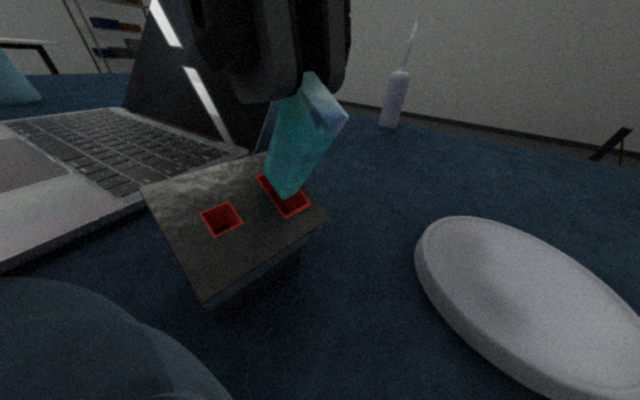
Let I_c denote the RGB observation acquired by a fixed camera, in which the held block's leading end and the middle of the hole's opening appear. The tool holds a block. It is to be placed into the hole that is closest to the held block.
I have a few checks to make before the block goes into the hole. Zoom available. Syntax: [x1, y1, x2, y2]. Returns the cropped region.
[190, 20, 400, 230]
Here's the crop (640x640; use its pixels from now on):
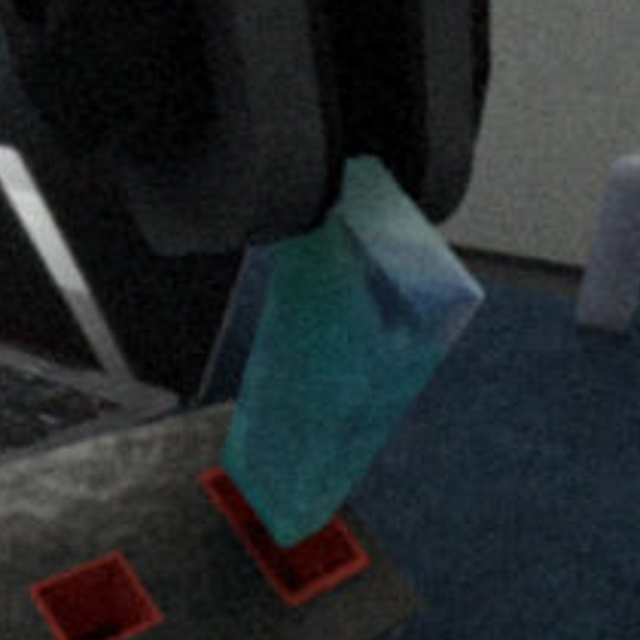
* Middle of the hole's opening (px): (285, 519)
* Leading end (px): (273, 495)
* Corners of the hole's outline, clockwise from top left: (207, 480), (283, 452), (360, 556), (288, 595)
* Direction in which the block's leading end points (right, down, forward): [-0.39, 0.38, 0.84]
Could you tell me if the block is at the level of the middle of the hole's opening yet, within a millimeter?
No
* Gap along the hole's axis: 3.8 mm
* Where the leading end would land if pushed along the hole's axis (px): (267, 510)
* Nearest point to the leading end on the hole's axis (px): (292, 504)
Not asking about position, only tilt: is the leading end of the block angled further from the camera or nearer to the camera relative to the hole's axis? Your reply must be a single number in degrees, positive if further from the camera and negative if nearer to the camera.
+6
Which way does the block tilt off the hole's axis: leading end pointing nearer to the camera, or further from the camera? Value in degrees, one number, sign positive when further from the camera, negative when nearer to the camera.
+6
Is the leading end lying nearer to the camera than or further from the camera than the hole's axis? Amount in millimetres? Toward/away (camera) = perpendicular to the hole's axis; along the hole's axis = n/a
0.2 mm further
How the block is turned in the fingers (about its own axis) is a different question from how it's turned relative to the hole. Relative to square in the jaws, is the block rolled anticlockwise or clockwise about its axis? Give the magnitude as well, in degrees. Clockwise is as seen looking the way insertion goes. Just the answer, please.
6 deg anticlockwise
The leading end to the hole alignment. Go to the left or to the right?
Right
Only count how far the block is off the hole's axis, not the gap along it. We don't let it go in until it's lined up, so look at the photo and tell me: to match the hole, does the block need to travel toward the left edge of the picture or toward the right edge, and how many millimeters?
Toward the right edge, 2.8 mm
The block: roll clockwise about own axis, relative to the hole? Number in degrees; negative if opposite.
-3
